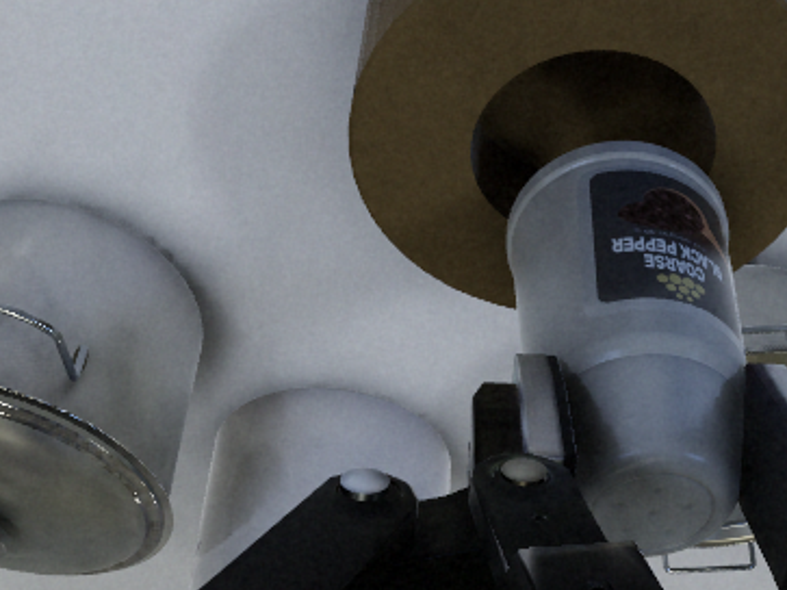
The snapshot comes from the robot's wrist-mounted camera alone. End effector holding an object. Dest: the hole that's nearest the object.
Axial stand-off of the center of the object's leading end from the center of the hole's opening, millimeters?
5.2 mm

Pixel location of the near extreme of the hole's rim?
x=578, y=51

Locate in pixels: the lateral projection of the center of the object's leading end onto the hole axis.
x=596, y=170

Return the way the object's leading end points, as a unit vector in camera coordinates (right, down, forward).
[0.05, -0.63, 0.78]

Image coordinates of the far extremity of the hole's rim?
x=607, y=241

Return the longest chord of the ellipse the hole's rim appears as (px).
246 px

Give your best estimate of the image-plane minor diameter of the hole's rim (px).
191 px

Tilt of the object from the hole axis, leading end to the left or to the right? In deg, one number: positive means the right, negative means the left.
0

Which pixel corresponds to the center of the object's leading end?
x=616, y=231

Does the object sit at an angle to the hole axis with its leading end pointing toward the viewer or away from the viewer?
away

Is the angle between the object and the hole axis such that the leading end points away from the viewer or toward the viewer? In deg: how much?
away, 7°

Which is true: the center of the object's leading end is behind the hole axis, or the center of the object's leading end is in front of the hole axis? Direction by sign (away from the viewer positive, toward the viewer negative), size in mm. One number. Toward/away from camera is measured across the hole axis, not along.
+16.9

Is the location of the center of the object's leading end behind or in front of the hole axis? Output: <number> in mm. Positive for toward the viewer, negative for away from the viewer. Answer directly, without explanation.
-16.9

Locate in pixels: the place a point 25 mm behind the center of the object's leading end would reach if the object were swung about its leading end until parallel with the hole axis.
x=629, y=323

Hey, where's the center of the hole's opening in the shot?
x=594, y=153

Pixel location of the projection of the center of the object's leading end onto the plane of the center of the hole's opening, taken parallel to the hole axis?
x=614, y=214

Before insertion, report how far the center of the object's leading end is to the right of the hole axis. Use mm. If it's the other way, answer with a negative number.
+2.2

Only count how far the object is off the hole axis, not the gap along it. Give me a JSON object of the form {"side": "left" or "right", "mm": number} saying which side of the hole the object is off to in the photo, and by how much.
{"side": "right", "mm": 2.2}
